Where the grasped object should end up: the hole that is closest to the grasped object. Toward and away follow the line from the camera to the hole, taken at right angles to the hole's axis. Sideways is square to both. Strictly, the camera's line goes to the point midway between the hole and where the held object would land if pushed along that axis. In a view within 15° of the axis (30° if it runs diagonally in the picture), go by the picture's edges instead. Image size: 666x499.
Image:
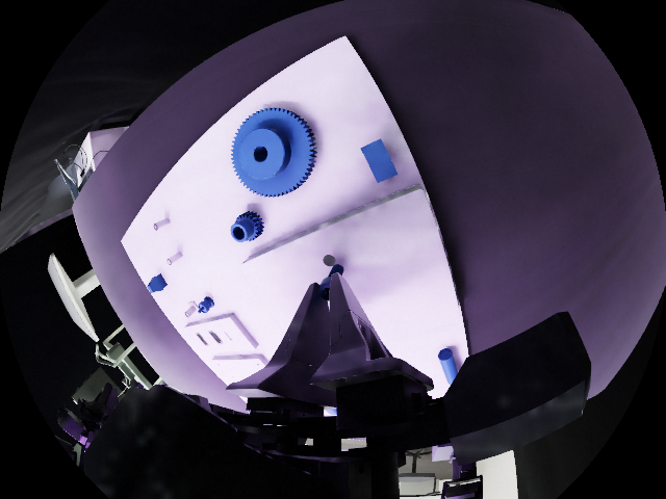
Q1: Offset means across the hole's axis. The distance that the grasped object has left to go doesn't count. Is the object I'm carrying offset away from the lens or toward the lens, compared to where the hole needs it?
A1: It's offset away from the lens.
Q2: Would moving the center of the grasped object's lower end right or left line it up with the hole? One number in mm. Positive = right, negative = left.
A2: -7.9
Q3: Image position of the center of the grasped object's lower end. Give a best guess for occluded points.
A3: (338, 269)
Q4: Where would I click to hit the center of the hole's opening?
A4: (329, 260)
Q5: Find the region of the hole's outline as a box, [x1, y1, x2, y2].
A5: [323, 254, 335, 266]
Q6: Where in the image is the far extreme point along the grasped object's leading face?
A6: (335, 273)
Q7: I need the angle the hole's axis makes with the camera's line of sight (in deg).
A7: 31°
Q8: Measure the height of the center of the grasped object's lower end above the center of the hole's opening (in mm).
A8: 2.0 mm
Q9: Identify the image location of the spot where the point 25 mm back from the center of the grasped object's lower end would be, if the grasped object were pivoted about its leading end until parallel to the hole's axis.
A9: (329, 289)
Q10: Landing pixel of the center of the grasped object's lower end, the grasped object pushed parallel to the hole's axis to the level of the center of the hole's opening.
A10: (338, 267)
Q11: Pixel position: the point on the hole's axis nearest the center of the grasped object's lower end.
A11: (328, 262)
